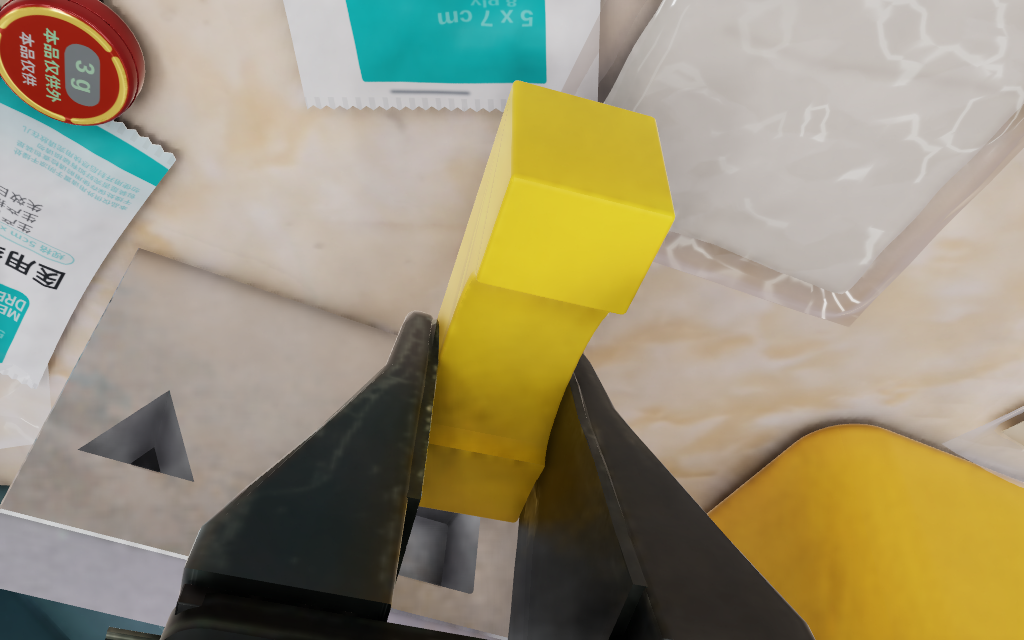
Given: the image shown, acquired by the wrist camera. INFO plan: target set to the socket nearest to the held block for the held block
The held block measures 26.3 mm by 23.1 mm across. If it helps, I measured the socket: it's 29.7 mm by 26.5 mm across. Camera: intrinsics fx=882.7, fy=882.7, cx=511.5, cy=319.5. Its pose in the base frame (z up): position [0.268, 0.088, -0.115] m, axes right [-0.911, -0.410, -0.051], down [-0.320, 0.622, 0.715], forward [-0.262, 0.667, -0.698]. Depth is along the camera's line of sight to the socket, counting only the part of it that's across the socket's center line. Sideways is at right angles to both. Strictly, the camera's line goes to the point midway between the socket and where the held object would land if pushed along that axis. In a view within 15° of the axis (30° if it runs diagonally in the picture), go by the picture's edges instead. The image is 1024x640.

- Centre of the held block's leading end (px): [461, 459]
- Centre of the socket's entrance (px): [424, 518]
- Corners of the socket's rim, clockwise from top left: [378, 446], [484, 478], [473, 594], [355, 563]
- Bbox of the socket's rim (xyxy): [355, 446, 484, 594]
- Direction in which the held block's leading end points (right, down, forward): [-0.28, 0.69, 0.66]
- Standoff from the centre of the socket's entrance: 27.7 mm
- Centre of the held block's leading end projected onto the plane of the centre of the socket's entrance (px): [414, 524]
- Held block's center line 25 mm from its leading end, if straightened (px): [512, 387]
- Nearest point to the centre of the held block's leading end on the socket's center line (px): [471, 453]
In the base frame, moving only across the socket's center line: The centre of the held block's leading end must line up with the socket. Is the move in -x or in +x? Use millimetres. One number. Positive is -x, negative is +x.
2.0
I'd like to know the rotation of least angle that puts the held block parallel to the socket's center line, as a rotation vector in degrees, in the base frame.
[-3, 0, -8]
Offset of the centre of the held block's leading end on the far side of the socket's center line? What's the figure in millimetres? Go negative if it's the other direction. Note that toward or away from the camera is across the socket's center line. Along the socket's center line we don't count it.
-2.7
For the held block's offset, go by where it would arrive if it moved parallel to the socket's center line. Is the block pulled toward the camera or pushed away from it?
pulled
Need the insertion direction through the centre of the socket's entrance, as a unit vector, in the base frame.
[0.00, 1.00, 0.00]
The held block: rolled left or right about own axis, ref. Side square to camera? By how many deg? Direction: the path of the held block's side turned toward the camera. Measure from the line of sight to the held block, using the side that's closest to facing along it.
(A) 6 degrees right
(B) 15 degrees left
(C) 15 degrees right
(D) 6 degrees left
C
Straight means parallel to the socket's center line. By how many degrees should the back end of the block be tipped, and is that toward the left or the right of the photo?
8°, toward the right.
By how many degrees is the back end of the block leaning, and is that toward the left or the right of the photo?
8°, toward the left.
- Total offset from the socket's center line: 2.9 mm
